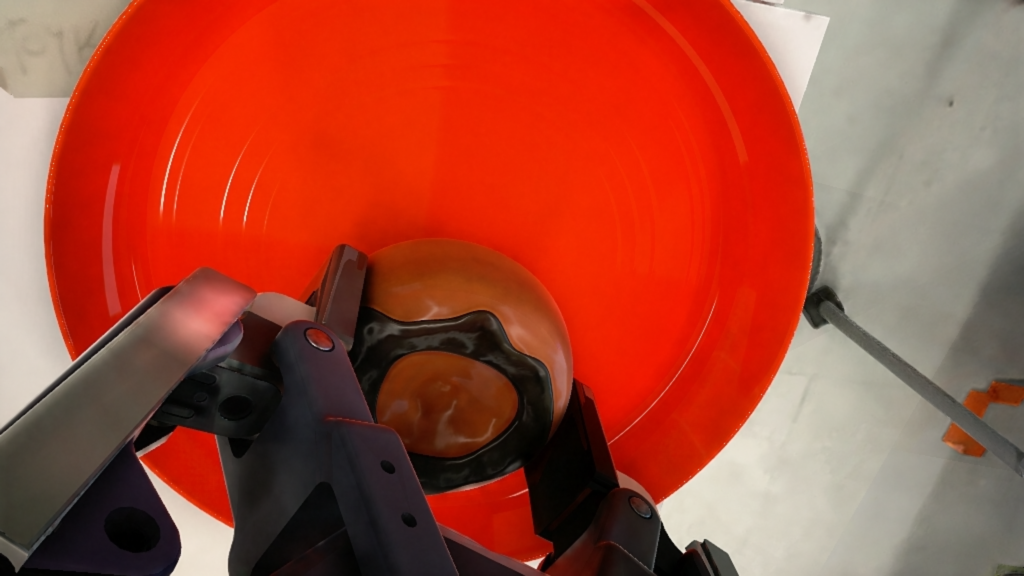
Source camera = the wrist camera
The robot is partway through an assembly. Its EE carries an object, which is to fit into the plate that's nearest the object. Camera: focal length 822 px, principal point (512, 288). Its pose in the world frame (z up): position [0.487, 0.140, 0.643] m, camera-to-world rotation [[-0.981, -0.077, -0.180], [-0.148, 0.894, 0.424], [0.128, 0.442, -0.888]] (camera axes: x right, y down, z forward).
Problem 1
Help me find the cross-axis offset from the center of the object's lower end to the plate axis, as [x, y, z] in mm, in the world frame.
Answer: [-1.1, -11.6, 0.0]
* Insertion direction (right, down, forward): [-0.13, -0.44, 0.89]
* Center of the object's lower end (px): (439, 350)

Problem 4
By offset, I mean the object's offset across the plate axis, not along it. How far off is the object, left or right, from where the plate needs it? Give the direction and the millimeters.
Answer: 4 mm left

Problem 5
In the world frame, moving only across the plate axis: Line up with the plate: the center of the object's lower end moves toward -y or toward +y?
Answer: -y
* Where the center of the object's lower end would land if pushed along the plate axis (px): (437, 335)

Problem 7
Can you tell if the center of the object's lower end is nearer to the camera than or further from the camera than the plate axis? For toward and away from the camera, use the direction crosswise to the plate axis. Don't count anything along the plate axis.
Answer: Further
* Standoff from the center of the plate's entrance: 7 mm
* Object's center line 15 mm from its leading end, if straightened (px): (442, 384)

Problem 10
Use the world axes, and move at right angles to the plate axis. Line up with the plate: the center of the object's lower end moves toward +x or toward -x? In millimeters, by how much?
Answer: 1 mm -x

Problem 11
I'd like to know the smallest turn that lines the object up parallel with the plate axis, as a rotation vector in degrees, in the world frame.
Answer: [0, 0, 0]

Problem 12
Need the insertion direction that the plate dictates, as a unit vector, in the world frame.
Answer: [0.00, 0.00, -1.00]
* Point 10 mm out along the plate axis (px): (450, 314)
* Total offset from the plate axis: 12 mm
